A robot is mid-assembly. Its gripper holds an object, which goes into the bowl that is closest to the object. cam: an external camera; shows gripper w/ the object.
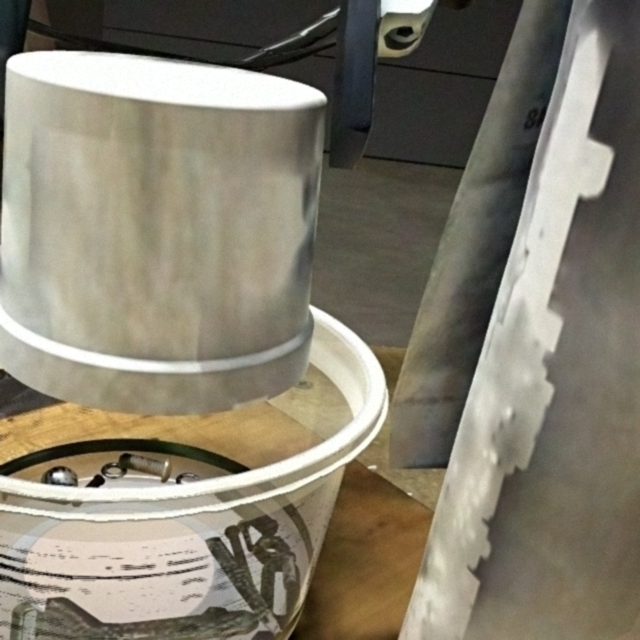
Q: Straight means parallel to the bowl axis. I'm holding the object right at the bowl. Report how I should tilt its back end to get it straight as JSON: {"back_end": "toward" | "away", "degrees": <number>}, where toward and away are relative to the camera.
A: {"back_end": "toward", "degrees": 2}
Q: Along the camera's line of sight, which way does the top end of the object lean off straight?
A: Away from the camera
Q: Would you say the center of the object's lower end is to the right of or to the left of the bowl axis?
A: Right
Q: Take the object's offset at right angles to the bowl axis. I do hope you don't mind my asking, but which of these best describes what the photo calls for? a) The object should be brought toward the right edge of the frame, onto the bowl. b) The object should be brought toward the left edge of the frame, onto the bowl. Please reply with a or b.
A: b
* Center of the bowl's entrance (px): x=133, y=350
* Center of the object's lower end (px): x=156, y=341
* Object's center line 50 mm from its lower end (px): x=171, y=120
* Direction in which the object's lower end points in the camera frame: [-0.13, 0.92, 0.36]
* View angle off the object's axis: 66°
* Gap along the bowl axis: 2.5 mm
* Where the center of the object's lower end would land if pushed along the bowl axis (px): x=155, y=350
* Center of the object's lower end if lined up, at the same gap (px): x=134, y=340
